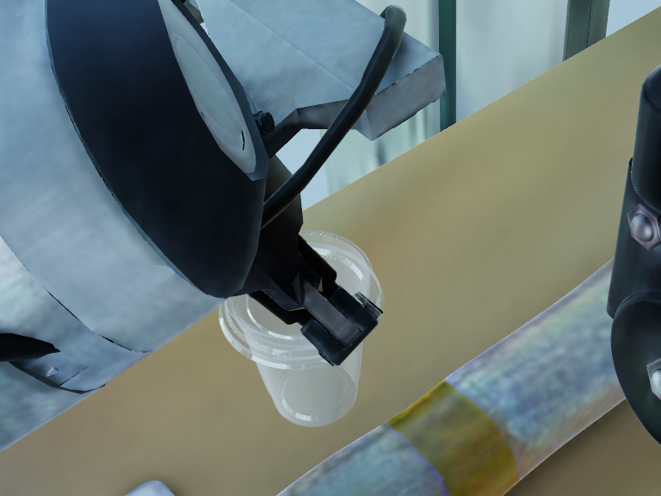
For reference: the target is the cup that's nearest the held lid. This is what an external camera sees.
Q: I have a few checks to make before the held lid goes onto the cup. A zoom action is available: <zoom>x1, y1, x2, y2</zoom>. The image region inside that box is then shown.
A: <zoom>110, 136, 470, 496</zoom>
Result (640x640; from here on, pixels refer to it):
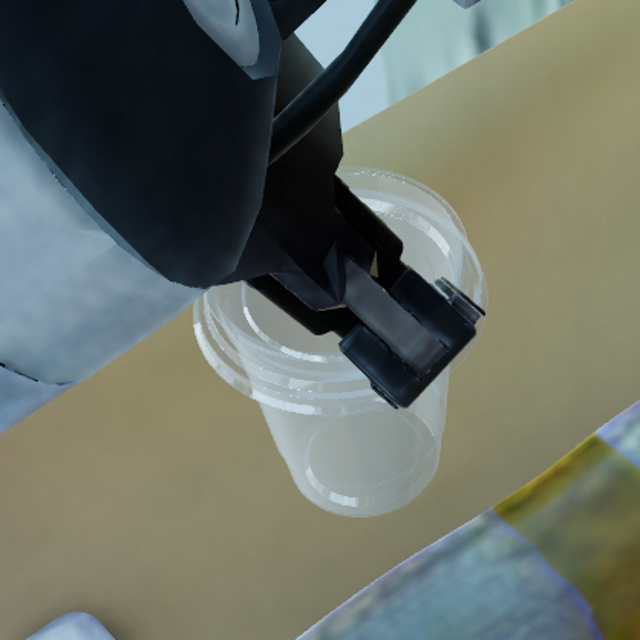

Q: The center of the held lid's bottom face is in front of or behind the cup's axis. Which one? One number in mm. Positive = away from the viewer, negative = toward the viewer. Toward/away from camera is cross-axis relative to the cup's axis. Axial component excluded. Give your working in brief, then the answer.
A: Lower end at [340, 301], cup at [333, 257]
Gap along the axis ≈ 5.1 mm
Pushed straight on, it lands at [341, 311]
Its miss has a component of 55.4 px toward the viewer
Scale that way ≈ 2.16 px/mm
Offset = 55.4 / 2.16 = 25.6 mm
So: -25.6

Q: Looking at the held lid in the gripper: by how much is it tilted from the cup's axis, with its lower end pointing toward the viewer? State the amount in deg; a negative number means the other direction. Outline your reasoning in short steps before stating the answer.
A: Lower end at [340, 301]
10 mm back along its center line: [337, 279]
If it were straight, that would be at [336, 279]
The difference has a component of 0.4 px toward the viewer
At about 2.23 px/mm, that's 0.4 / 2.23 = 0.2 mm
Its rear end leans asin(0.2 / 10) = 1° that way, so its lower end points away from the viewer
So: -1

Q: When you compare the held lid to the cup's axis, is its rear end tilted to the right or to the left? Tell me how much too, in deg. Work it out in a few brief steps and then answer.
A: Lower end at [340, 301]
10 mm back along its center line: [337, 279]
If it were straight, that would be at [336, 279]
The difference has a component of 0.9 px to the right
At about 3.13 px/mm, that's 0.9 / 3.13 = 0.3 mm
Its rear end leans asin(0.3 / 10) = 2° that way, so its lower end points to the left
So: 2° right

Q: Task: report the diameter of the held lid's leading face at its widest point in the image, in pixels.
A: 295

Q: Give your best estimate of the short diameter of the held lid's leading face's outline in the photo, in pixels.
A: 216

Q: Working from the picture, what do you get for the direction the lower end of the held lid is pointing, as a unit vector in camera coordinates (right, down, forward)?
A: [0.06, 0.72, 0.69]

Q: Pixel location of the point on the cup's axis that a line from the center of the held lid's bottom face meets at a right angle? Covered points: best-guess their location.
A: [332, 246]

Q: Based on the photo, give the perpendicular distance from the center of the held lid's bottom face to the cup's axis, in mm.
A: 25.6
